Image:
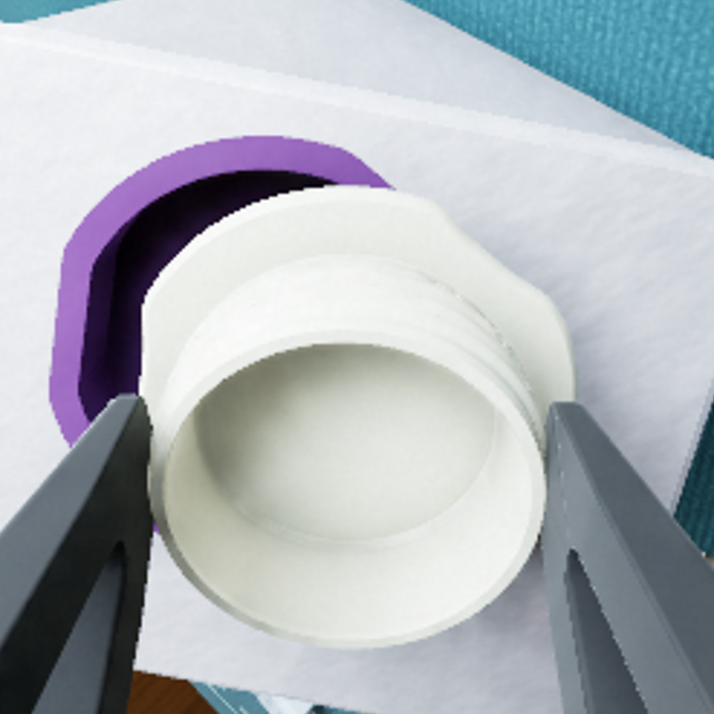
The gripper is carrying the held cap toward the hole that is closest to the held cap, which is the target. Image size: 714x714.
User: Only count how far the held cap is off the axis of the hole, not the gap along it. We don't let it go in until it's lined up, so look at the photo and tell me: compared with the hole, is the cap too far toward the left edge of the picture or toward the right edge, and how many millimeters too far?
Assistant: Toward the right edge, 13 mm
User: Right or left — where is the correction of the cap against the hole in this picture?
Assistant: Left
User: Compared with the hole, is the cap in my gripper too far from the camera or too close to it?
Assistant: It's too close to the camera.
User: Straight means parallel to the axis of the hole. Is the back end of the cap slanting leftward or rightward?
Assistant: It slants rightward.
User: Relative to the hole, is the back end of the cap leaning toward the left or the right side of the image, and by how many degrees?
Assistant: Toward the right side, 2 degrees
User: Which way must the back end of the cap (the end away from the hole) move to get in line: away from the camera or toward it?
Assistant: Toward it
